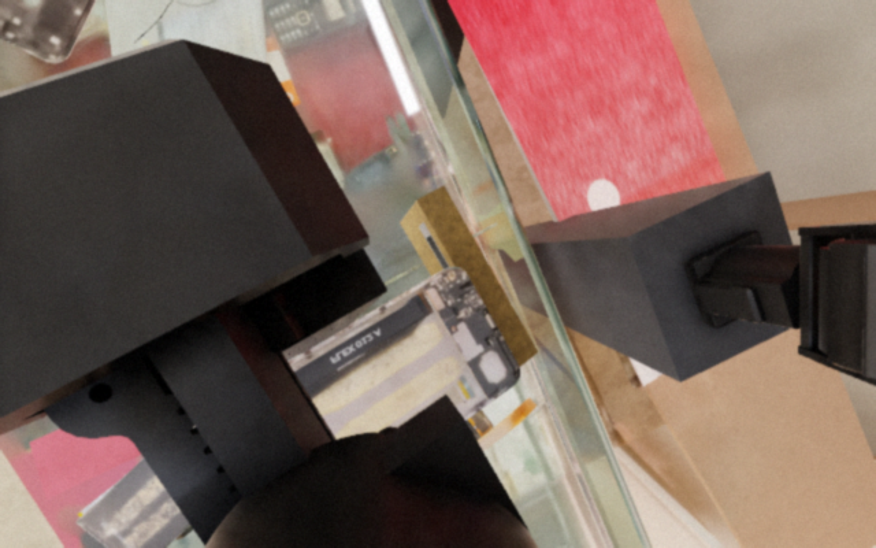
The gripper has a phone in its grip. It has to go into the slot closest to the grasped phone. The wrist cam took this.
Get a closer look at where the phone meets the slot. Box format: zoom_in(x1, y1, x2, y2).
zoom_in(270, 98, 720, 548)
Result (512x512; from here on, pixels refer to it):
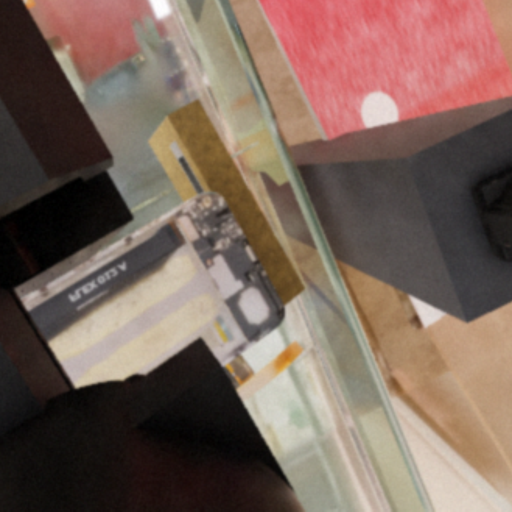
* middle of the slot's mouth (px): [212, 213]
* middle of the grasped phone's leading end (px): [252, 251]
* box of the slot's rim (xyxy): [177, 155, 248, 268]
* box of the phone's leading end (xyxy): [216, 191, 287, 311]
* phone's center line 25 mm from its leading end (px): [205, 282]
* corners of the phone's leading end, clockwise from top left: [216, 192], [220, 191], [287, 311], [281, 307]
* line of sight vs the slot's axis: 71°
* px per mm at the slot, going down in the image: 1.8
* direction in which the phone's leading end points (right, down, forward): [0.84, -0.50, 0.21]
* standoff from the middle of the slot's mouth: 8 mm
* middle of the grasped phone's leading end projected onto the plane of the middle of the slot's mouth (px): [265, 242]
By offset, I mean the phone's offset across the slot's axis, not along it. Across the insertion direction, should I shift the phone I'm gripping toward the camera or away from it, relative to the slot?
I should shift it away from the camera.
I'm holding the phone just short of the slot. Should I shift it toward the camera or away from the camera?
I should shift it away from the camera.
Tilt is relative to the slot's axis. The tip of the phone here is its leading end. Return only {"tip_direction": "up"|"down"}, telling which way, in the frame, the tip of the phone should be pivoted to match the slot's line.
{"tip_direction": "up"}
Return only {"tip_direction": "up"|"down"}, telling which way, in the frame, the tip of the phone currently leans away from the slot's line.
{"tip_direction": "down"}
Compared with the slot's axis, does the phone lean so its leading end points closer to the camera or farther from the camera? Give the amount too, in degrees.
5° closer
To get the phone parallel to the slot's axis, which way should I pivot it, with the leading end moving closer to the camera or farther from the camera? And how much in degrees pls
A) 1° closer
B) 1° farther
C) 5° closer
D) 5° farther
D
